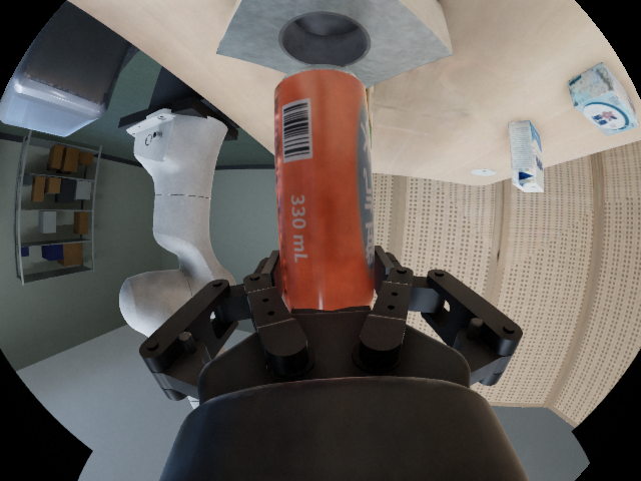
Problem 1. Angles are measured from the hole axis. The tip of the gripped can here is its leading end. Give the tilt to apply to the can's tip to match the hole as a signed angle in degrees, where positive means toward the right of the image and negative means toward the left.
+7°

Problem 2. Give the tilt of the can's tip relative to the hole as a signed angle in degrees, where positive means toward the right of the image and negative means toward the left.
-7°

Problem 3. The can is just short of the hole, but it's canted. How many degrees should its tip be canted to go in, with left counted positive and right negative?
-7°

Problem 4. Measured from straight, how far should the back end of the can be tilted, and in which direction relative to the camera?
4°, toward the camera
